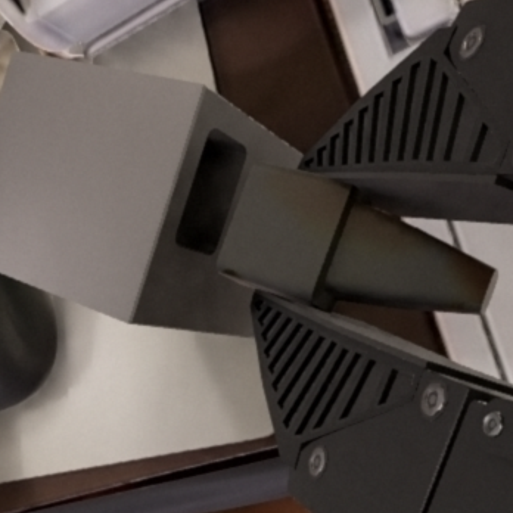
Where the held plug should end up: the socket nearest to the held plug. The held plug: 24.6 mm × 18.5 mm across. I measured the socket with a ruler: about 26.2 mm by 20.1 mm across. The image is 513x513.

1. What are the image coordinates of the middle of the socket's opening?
(212, 194)

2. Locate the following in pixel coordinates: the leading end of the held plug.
(249, 224)

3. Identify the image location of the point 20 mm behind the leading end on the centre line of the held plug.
(338, 249)

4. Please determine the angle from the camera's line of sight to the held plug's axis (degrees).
67

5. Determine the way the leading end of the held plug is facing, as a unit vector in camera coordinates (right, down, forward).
[-0.80, -0.30, 0.51]

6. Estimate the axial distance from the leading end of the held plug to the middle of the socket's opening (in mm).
11

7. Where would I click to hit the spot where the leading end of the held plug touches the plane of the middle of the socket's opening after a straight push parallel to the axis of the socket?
(206, 212)

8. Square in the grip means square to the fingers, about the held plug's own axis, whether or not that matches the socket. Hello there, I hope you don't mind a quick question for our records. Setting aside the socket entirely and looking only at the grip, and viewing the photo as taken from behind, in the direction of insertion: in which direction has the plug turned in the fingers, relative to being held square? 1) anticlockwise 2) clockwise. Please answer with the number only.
2

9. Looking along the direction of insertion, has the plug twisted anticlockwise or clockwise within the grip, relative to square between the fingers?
clockwise

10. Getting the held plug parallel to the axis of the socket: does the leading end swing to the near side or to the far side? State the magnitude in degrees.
2 degrees to the far side

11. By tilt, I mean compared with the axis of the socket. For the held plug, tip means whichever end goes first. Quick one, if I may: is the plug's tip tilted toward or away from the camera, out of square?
Toward

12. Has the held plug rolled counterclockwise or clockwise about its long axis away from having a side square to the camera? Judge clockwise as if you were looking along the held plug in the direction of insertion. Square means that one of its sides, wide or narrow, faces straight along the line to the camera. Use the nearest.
clockwise

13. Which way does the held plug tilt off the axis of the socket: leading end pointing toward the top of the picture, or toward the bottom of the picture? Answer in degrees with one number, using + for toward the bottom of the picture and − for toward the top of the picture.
0

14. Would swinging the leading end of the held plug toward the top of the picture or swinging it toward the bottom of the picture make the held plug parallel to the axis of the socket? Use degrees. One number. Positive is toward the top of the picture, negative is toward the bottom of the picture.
0

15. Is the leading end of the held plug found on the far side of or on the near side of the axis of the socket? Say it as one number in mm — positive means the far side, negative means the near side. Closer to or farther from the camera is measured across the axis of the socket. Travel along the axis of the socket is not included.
0

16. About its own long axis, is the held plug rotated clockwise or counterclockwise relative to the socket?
clockwise

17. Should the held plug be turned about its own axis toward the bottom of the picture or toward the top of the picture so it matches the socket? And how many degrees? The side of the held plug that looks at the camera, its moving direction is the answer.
5 degrees down
